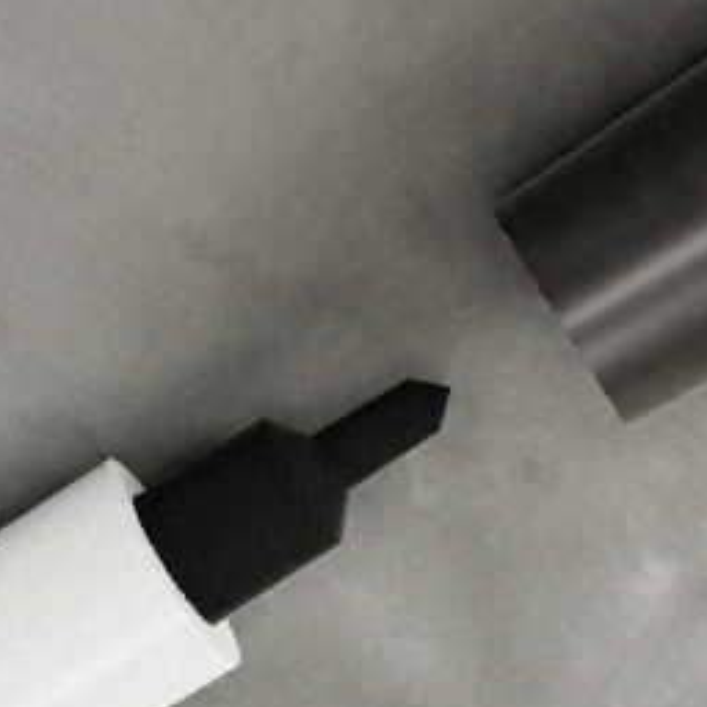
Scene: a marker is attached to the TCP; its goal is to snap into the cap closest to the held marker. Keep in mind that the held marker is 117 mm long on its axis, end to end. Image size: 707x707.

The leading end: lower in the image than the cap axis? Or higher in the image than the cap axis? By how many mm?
0 mm
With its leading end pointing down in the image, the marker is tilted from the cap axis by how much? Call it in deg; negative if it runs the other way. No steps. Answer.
0
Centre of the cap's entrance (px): [558, 319]
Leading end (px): [451, 387]
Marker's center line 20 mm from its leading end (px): [187, 553]
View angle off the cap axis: 90°
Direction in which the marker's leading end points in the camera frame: [0.82, -0.52, -0.21]
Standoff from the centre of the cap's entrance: 8 mm
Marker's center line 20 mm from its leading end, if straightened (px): [186, 551]
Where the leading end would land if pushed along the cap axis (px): [559, 320]
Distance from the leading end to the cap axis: 2 mm
